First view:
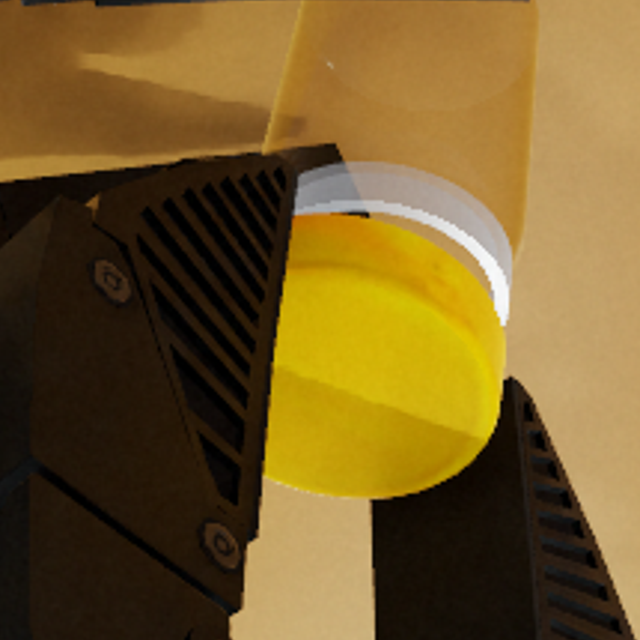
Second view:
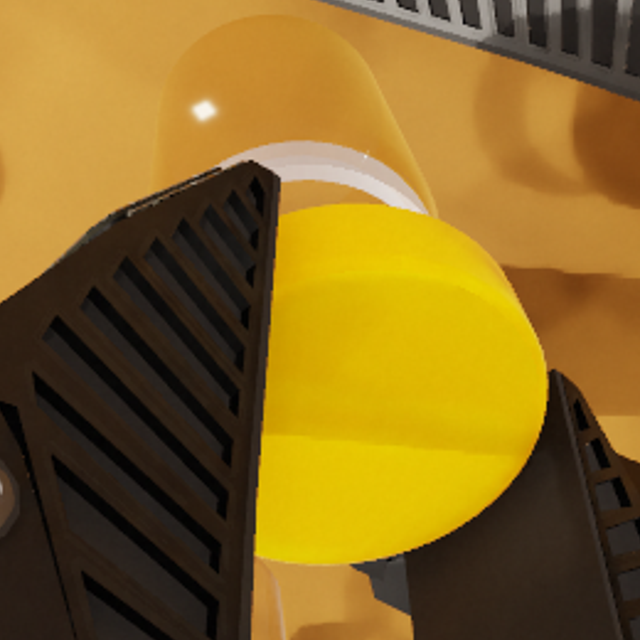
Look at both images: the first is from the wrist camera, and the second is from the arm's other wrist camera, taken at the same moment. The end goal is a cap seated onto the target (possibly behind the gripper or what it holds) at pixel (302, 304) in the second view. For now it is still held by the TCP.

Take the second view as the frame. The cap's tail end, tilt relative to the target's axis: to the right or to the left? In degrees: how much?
Right, 1°

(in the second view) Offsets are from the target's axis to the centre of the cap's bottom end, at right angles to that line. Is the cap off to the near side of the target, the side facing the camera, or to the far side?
far

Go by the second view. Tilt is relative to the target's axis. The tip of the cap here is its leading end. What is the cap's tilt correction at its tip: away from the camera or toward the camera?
The tip needs 7° away from the camera.

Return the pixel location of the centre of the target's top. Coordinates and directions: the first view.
[374, 295]

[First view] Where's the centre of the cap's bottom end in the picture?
[345, 333]

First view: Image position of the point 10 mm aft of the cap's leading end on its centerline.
[333, 386]

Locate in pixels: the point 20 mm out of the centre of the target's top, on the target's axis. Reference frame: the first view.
[355, 409]

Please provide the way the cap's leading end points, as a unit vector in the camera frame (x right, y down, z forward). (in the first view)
[0.16, -0.72, 0.68]

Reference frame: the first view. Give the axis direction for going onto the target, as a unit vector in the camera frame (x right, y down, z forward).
[0.13, -0.80, 0.59]

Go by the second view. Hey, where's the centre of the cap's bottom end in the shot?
[335, 356]

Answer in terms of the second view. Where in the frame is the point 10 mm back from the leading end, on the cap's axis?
[349, 418]

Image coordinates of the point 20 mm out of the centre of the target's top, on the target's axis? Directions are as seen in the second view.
[319, 402]

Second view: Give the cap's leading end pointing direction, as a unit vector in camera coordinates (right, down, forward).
[-0.11, -0.45, 0.89]

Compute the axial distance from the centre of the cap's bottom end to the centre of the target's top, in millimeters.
9.1 mm

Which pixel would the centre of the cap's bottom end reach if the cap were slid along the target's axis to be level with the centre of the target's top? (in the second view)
[326, 315]

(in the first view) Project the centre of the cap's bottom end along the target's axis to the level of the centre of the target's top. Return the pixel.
[354, 283]
